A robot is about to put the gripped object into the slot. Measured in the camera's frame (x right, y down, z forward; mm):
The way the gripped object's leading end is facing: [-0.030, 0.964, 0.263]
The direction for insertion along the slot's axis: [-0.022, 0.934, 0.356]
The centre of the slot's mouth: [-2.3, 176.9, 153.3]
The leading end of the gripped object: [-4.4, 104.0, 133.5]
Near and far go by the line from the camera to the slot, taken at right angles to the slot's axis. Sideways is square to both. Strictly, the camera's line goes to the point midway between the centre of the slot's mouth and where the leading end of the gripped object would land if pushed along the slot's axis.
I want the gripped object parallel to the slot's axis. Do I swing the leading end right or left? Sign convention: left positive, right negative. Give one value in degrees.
-0.4

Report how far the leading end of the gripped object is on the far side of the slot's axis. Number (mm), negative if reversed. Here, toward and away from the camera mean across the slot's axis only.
+7.4

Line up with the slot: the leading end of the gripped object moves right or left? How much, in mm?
3.8 mm right

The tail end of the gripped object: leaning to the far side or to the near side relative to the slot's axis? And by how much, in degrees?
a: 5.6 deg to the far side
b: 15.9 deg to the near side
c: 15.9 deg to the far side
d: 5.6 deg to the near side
a
